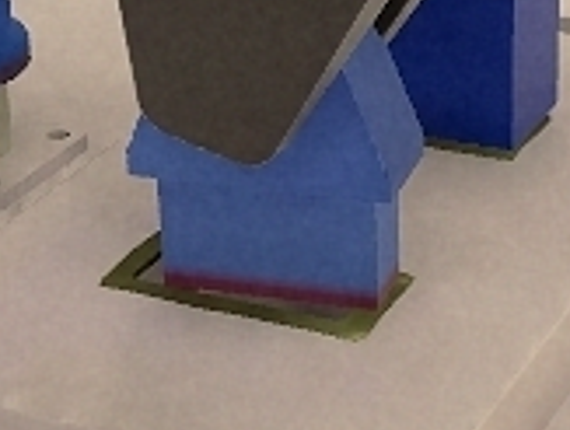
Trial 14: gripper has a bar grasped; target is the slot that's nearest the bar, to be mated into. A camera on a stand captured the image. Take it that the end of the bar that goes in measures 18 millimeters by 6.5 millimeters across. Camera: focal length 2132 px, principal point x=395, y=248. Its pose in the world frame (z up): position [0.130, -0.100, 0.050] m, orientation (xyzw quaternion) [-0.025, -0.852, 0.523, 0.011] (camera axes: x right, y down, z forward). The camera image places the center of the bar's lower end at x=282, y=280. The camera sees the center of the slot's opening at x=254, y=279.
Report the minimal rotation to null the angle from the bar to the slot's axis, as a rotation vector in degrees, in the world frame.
[-1, 0, 0]
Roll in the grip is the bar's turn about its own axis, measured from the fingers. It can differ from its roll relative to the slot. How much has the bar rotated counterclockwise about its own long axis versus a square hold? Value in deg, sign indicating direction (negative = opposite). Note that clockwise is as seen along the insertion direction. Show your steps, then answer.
Across its bottom, its midline runs from x=178, y=267 to x=389, y=292
Square in the fingers, that would run from x=183, y=262 to x=384, y=298
So it's rolled about 7° counterclockwise
Final answer: +7
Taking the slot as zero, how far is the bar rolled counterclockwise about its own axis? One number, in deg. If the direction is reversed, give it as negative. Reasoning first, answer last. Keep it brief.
Across its bottom, its midline runs from x=178, y=267 to x=389, y=292
Matched to the slot, that would run from x=184, y=261 to x=383, y=299
So it's rolled about 8° counterclockwise
Final answer: +8
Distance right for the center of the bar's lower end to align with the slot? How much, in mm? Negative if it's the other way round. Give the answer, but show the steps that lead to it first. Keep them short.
Bottom at x=282, y=280, slot at x=254, y=279
Gap along the axis ≈ 0.5 mm
Pushed straight in, it lands at x=282, y=285
Its miss has a component of 28.0 px right
Scale that way ≈ 12.35 px/mm
Offset = 28.0 / 12.35 = 2.3 mm
Final answer: -2.3
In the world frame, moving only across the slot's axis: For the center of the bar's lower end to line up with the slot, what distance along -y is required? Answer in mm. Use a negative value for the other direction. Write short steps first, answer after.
Move right ≈ -2.3 mm, along [-1.00, -0.02, 0.00]
Move to the far side ≈ 1.1 mm, along [0.02, -1.00, 0.00]
y: -2.3 × -0.02 + 1.1 × -1.0 = -1.1 mm
Final answer: +1.1
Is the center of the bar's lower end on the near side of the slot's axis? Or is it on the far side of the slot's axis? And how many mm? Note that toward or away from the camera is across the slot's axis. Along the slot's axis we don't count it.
Near side, 1.1 mm
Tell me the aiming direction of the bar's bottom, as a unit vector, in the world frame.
[-0.01, 0.01, -1.00]
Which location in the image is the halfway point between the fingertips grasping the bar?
x=251, y=121
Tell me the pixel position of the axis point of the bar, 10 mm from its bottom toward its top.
x=277, y=166
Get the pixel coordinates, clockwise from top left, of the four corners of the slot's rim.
x=127, y=277, x=171, y=239, x=381, y=281, x=342, y=322
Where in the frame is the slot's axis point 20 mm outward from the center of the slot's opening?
x=244, y=49
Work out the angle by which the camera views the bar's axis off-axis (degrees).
63 deg
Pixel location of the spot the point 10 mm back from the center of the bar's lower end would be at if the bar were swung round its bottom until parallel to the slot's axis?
x=278, y=167
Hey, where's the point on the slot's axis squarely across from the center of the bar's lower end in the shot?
x=253, y=274
